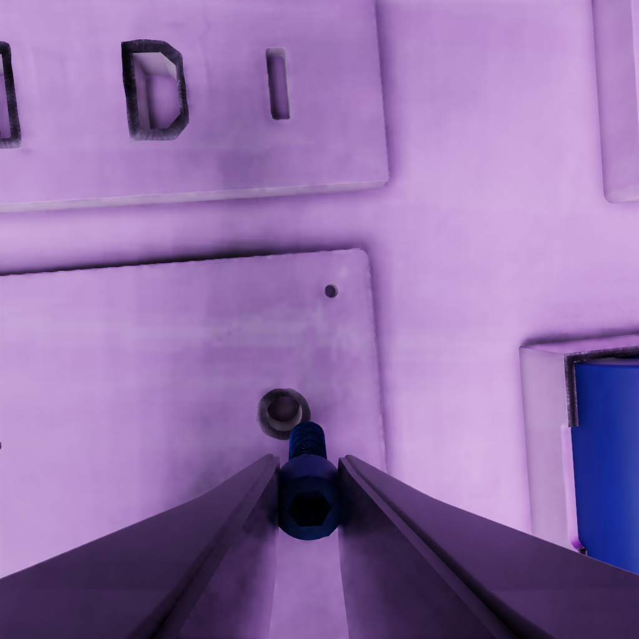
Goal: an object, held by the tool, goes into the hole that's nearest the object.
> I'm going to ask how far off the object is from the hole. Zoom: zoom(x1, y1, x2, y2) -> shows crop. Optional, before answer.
zoom(240, 360, 380, 500)
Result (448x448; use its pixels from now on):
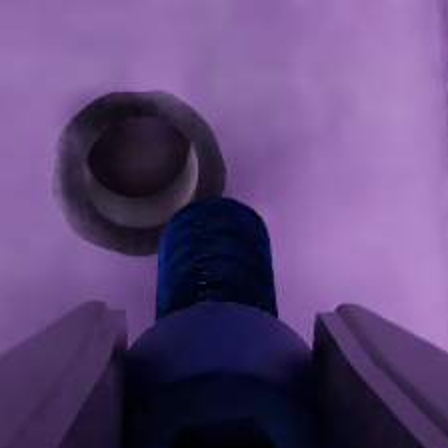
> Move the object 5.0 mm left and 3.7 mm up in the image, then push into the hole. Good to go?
No. Swing the object's tail end 4.3 deg right and 9.5 deg up in the image, pivoting on its leading end. Then make that move, and slide it straight in.
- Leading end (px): [214, 246]
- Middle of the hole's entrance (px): [141, 173]
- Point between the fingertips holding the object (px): [209, 364]
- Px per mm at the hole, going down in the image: 12.8
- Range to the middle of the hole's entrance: 11.7 cm
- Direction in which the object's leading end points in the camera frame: [-0.04, -0.19, 0.98]
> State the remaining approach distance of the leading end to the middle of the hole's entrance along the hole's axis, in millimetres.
Hard to tell when looking along the axis: about 3 to 16 mm. A side view would settle it.
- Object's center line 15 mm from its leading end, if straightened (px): [235, 313]
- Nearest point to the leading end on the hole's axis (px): [145, 198]
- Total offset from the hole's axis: 6.2 mm
